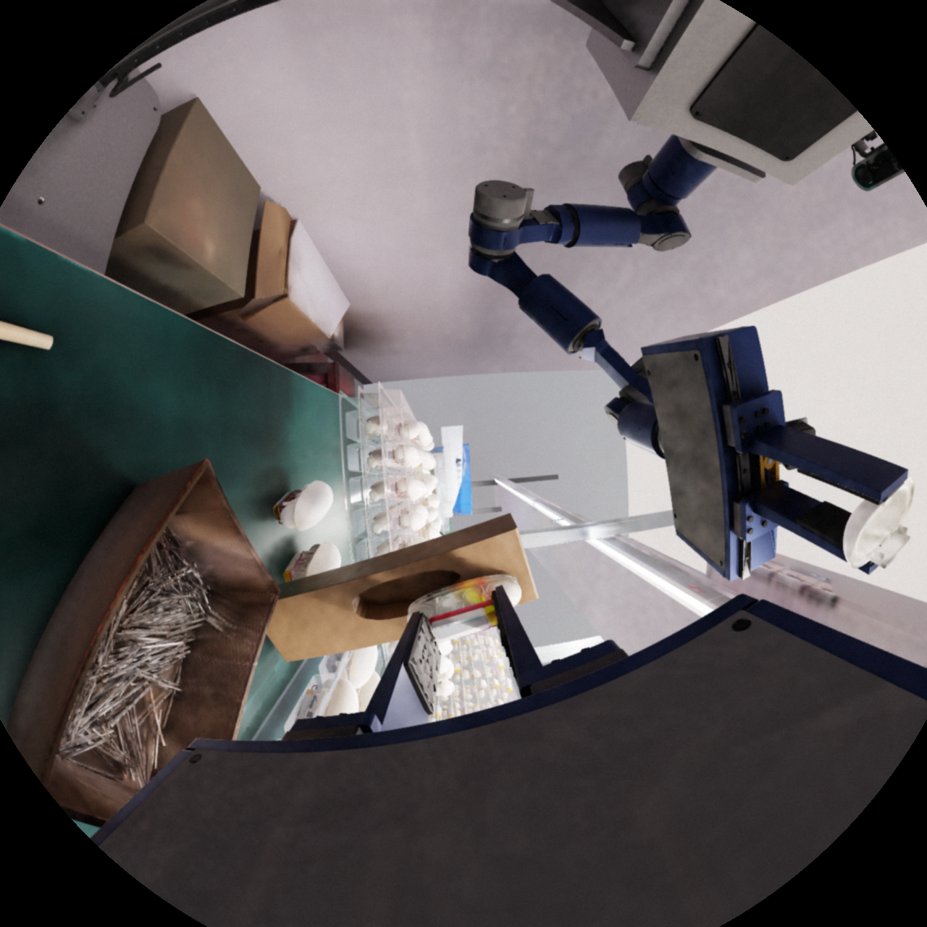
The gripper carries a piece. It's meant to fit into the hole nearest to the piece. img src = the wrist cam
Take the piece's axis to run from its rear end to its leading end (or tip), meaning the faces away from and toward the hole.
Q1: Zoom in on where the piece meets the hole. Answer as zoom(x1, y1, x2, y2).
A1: zoom(310, 380, 730, 800)
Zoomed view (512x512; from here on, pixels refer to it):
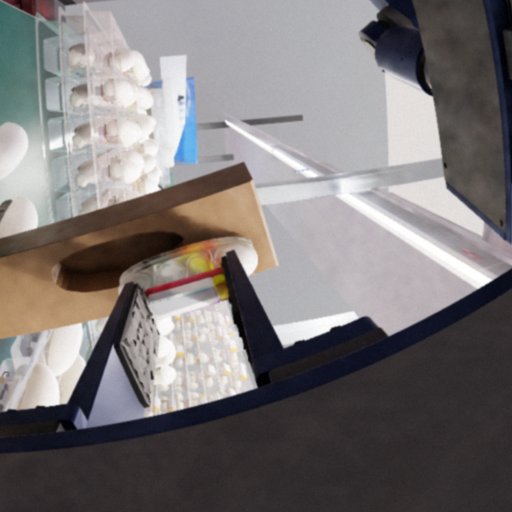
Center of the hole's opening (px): [117, 263]
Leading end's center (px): [186, 267]
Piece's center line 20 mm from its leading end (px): [189, 297]
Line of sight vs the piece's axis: 37°
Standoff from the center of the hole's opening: 3.1 mm
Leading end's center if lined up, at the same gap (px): [117, 267]
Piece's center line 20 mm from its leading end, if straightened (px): [189, 296]
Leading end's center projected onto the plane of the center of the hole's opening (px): [185, 263]
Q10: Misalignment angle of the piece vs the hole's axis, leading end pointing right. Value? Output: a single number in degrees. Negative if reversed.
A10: 0
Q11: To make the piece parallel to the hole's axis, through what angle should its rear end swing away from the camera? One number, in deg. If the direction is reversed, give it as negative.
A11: -1
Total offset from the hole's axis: 29.3 mm
